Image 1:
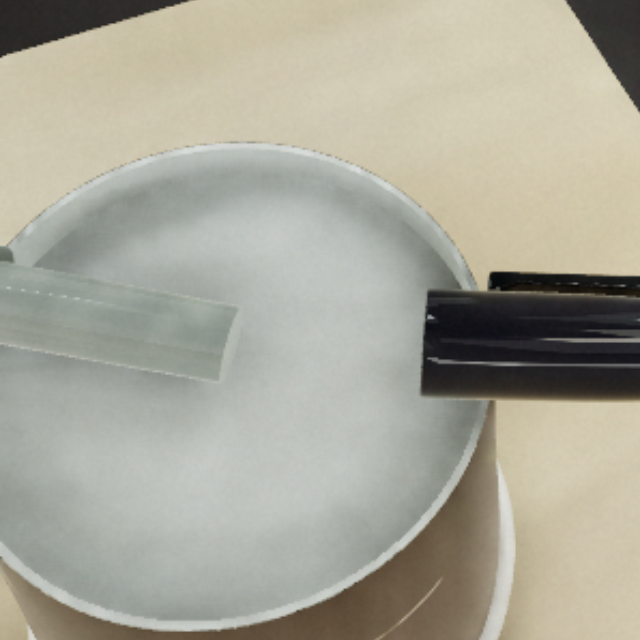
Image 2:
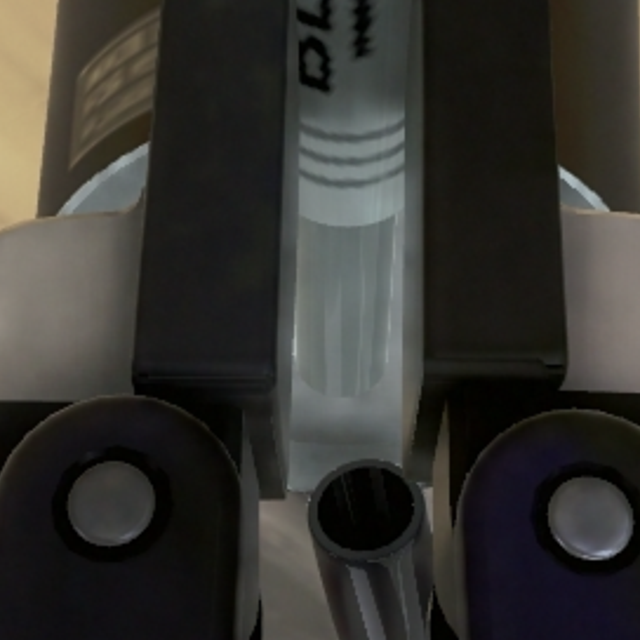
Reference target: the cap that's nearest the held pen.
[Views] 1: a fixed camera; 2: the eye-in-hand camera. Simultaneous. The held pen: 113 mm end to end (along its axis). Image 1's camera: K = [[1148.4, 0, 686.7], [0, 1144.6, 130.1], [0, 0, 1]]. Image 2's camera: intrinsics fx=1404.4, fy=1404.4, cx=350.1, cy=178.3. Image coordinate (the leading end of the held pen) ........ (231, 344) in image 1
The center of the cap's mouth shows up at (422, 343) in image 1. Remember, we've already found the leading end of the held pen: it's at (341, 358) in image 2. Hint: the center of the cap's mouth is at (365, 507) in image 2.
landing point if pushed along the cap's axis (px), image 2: (367, 484)
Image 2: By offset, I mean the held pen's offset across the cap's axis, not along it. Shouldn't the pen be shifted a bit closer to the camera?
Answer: Yes
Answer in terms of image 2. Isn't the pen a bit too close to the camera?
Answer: No
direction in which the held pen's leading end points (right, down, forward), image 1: [0.96, 0.22, 0.18]
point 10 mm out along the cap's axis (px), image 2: (353, 453)
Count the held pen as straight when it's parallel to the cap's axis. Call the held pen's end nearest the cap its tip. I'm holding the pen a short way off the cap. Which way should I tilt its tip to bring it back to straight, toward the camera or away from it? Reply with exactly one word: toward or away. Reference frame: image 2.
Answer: toward
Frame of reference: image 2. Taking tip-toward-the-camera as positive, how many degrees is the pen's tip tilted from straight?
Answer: -5 degrees
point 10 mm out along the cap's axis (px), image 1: (335, 340)
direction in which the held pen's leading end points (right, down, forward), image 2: [-0.02, 0.68, 0.74]
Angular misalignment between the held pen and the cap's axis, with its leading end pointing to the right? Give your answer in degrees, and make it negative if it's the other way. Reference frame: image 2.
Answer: -8
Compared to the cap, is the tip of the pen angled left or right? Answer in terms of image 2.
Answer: Left.
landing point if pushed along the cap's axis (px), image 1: (422, 350)
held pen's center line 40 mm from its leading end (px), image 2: (348, 51)
